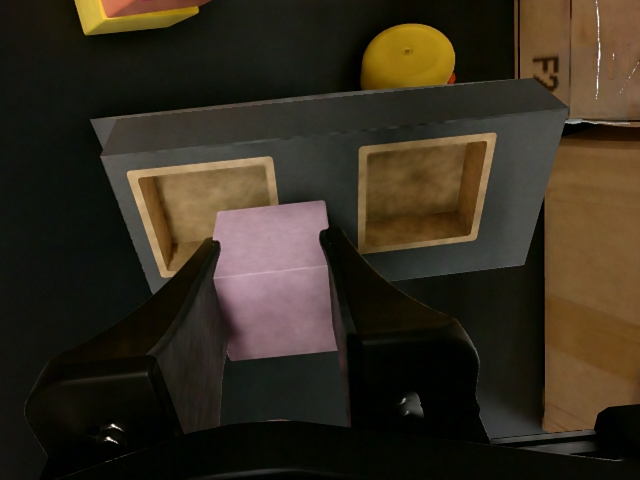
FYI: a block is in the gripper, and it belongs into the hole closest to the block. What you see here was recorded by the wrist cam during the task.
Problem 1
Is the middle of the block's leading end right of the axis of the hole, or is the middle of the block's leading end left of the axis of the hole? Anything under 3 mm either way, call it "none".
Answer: Right
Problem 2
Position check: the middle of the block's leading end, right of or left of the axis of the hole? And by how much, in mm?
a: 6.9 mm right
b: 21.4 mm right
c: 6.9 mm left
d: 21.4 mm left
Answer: b
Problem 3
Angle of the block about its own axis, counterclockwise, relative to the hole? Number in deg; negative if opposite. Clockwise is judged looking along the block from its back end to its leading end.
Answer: 2
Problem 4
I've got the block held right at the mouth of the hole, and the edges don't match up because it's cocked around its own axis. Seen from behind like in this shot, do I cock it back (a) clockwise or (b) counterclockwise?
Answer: a
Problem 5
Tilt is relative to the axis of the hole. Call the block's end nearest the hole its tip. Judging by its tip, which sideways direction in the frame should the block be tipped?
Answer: Left
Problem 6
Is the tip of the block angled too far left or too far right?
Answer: Too far right
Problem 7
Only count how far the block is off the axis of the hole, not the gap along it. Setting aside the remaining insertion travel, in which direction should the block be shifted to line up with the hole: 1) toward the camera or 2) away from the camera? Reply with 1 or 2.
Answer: 1
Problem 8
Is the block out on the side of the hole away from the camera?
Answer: Yes
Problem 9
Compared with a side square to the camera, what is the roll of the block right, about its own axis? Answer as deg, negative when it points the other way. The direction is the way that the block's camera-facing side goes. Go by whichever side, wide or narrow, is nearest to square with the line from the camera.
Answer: -8
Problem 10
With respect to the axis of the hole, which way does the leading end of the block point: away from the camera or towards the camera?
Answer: Away
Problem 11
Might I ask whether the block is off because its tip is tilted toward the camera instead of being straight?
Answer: No
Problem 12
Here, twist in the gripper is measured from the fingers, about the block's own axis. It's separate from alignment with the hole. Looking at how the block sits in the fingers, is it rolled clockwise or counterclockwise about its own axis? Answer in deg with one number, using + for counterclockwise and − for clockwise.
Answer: 1
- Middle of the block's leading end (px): (278, 247)
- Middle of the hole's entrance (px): (212, 221)
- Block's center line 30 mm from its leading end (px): (277, 310)
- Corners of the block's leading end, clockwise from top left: (215, 210), (324, 198), (332, 279), (236, 290)
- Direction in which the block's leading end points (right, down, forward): [-0.07, -0.60, 0.80]
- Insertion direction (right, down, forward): [-0.12, -0.63, 0.77]
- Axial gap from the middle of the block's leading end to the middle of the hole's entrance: 2.1 mm
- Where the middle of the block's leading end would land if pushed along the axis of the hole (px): (277, 243)
